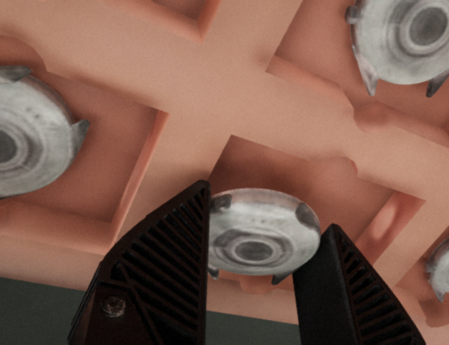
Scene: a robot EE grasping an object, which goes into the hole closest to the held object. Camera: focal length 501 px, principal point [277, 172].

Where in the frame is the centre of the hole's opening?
[296, 231]
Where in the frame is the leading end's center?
[255, 223]
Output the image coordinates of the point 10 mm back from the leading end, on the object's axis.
[253, 250]
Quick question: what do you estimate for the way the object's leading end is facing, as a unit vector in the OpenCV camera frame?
[0.01, -0.77, 0.64]
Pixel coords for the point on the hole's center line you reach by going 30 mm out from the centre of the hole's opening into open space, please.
[319, 299]
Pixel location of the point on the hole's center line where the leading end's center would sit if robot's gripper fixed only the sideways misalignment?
[302, 247]
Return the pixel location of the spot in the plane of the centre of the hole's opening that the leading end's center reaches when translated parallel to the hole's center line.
[251, 207]
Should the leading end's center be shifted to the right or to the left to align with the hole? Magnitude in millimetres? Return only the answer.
13 mm right
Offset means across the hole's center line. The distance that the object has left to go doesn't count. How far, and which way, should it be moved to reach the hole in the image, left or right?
13 mm right
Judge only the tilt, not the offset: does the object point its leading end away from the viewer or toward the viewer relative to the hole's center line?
toward
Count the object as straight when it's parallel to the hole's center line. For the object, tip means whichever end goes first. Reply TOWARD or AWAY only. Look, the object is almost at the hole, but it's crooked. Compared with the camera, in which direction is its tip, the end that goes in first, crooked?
TOWARD
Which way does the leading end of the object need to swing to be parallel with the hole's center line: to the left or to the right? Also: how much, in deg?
15° left
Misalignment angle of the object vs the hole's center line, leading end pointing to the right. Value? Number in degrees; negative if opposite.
15
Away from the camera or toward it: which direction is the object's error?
Toward the camera.
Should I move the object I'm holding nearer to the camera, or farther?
I should move it farther.
